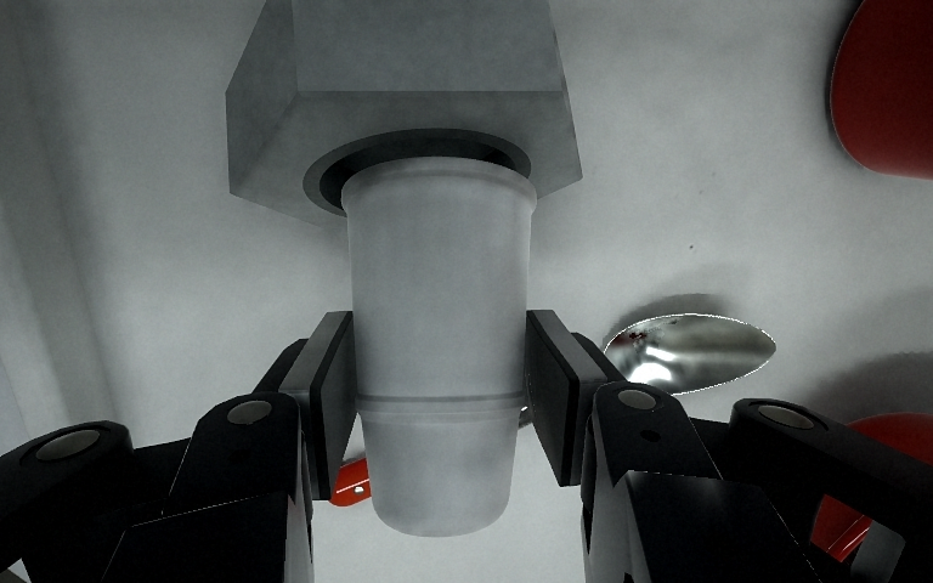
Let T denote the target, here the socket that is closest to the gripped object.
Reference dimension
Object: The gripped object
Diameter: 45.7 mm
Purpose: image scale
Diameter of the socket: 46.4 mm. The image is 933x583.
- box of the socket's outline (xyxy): [319, 137, 516, 219]
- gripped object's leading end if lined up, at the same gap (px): (422, 201)
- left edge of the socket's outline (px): (323, 196)
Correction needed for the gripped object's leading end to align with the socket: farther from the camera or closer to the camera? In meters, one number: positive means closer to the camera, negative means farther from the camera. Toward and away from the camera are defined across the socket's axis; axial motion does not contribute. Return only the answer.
0.000
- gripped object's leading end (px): (440, 199)
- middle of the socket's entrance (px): (420, 187)
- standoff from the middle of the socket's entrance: 0.004 m
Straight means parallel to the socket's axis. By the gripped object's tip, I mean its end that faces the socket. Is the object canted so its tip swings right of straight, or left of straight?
Right
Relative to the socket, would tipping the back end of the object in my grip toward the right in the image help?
Yes
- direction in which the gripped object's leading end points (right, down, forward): [-0.01, -0.99, 0.16]
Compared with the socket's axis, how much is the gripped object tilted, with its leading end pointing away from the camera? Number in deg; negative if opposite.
0
